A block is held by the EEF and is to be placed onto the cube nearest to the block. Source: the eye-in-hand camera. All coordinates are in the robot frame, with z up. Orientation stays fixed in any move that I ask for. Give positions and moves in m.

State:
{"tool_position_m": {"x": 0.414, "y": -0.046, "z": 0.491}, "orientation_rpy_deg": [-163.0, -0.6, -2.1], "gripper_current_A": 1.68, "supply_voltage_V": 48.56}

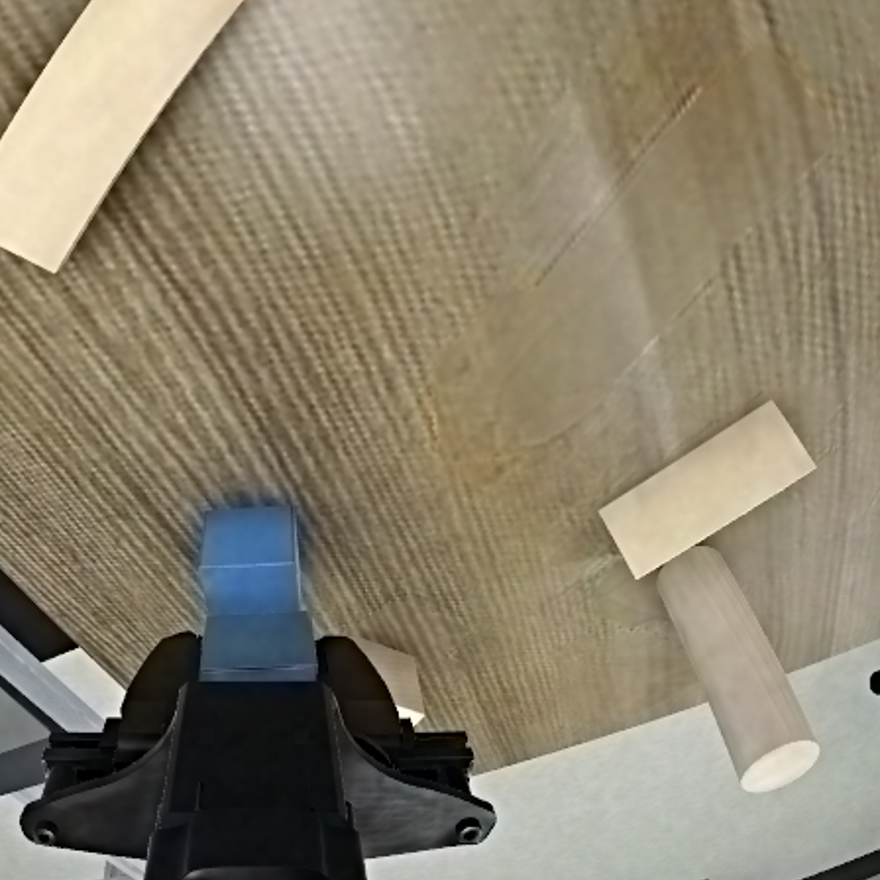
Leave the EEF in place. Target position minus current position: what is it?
{"x": 0.000, "y": 0.000, "z": 0.000}
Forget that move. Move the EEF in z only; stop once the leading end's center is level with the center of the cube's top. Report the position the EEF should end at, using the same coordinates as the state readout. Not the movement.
{"x": 0.414, "y": -0.046, "z": 0.469}
